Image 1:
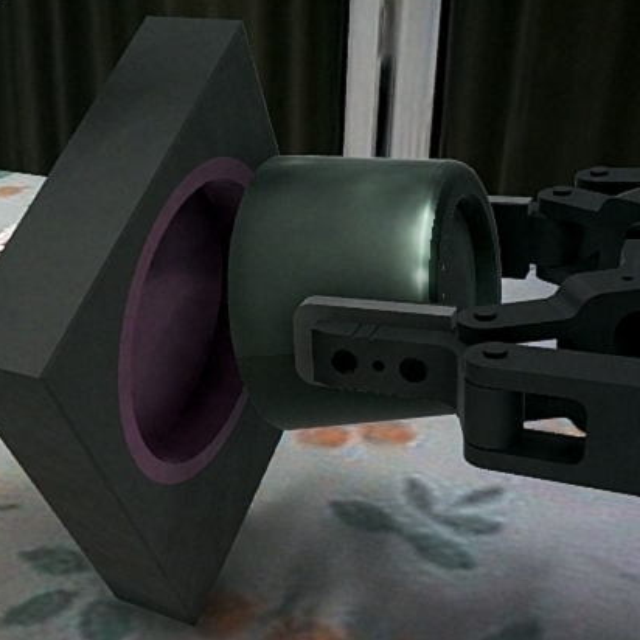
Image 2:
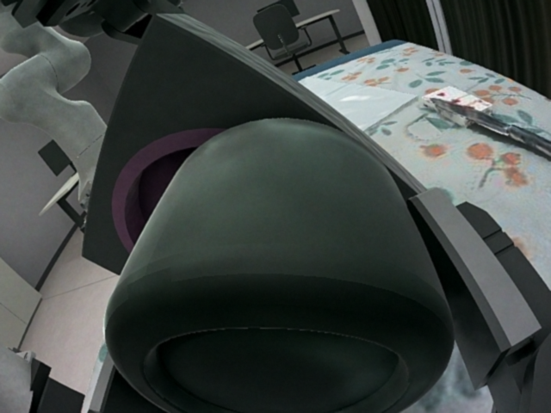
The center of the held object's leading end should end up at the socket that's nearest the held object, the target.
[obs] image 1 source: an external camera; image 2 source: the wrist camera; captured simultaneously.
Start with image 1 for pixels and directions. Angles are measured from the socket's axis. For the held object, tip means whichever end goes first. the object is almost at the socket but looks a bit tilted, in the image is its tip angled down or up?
its tip is angled down.

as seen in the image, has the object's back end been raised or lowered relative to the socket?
it's been raised.

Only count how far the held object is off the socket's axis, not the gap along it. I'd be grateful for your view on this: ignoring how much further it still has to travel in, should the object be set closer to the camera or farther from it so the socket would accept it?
closer

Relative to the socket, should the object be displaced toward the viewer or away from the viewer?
Toward the viewer

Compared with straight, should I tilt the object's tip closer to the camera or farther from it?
Closer to the camera.

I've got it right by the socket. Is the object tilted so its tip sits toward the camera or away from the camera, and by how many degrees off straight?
Tip away from the camera, 3°

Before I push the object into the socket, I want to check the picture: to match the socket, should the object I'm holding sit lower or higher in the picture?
lower

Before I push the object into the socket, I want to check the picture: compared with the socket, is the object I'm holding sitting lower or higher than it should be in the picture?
higher
